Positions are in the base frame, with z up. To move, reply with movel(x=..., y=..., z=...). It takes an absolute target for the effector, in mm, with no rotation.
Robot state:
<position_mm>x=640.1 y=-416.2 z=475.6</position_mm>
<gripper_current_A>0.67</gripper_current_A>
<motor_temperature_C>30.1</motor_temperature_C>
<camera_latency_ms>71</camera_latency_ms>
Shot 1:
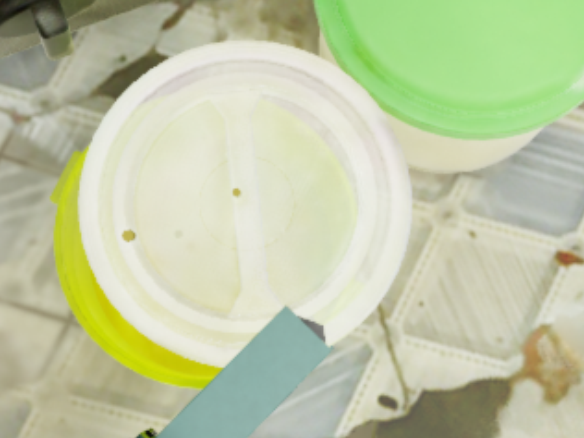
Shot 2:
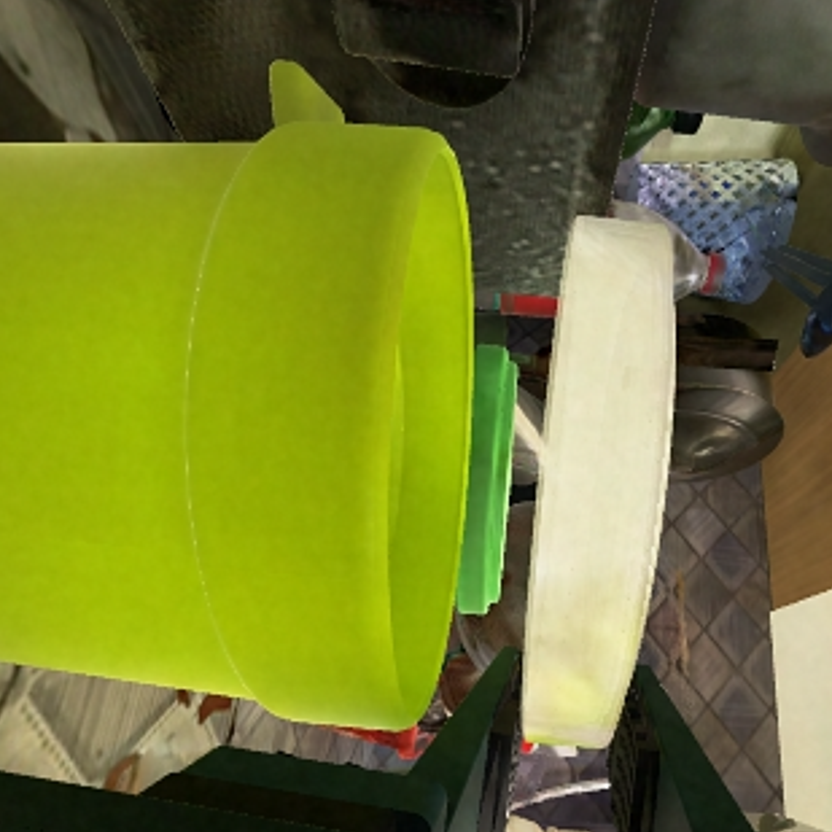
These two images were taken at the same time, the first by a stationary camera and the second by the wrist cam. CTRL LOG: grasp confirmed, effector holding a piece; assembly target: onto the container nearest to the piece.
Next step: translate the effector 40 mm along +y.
movel(x=640.1, y=-376.2, z=475.6)

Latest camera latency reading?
71 ms
